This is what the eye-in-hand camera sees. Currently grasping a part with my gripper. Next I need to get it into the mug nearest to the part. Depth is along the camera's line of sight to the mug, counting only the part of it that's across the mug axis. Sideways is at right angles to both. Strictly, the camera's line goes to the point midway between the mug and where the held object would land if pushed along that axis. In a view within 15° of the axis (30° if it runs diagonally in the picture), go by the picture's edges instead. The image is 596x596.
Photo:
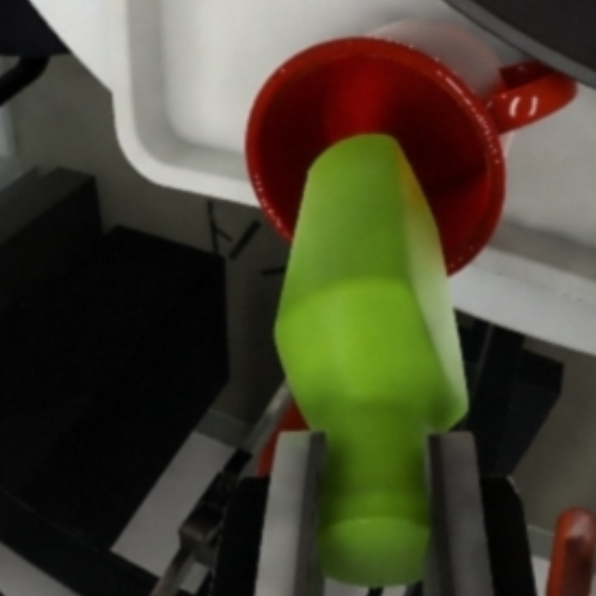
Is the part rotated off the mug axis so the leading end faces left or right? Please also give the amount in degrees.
left, 15°

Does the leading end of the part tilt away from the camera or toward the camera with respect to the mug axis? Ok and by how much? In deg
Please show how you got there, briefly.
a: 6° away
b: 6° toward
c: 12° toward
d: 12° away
Leading end at (375, 200)
50 mm back along its center line: (376, 294)
If it were straight, that would be at (308, 292)
The difference has a component of 32.5 px toward the camera
At about 3.23 px/mm, that's 32.5 / 3.23 = 10.1 mm
Its rear end leans asin(10.1 / 50) = 12° that way, so its leading end points away from the camera
=> d

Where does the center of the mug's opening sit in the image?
(364, 176)

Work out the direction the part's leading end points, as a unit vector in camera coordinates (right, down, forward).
[0.03, -0.62, 0.78]

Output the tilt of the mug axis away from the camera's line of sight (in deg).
31°

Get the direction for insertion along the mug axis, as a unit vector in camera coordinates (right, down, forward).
[0.34, -0.61, 0.72]

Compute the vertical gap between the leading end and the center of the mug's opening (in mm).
14.9 mm

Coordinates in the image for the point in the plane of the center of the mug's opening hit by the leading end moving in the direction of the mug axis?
(389, 181)
